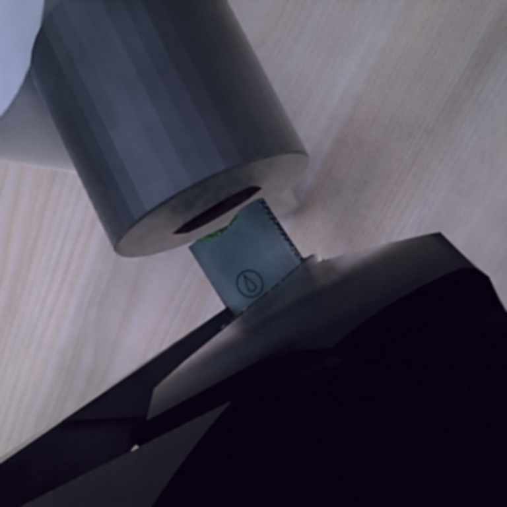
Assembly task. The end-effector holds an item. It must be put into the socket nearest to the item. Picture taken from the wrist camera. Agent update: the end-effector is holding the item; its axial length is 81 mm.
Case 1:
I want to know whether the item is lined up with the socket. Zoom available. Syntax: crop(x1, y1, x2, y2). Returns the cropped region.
crop(150, 150, 320, 320)
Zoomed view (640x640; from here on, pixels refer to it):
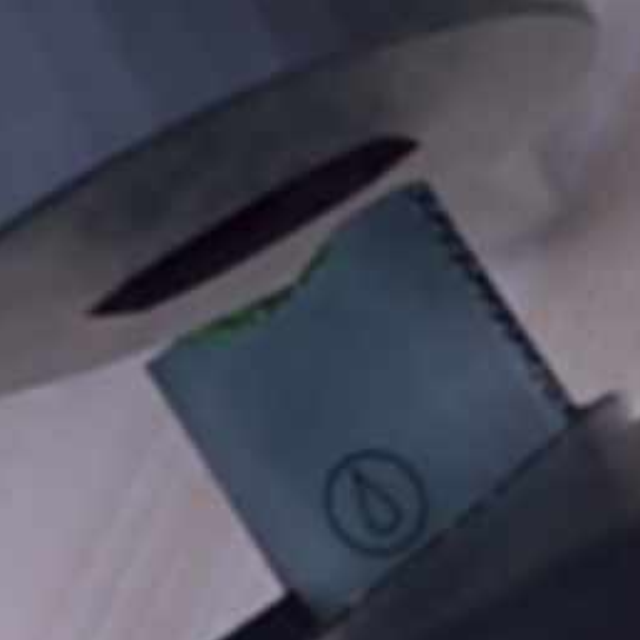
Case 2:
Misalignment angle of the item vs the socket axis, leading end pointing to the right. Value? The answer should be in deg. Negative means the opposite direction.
-6
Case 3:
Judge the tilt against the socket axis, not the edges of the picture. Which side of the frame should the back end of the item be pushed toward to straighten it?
Left
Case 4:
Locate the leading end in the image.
[285, 274]
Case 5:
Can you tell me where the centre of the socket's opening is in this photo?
[252, 231]
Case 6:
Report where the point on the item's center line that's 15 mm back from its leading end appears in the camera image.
[398, 449]
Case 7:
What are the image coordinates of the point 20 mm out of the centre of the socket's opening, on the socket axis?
[378, 482]
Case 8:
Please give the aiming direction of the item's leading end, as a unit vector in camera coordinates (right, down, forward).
[-0.54, -0.84, 0.01]
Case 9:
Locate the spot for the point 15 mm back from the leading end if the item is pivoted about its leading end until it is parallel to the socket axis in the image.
[379, 460]
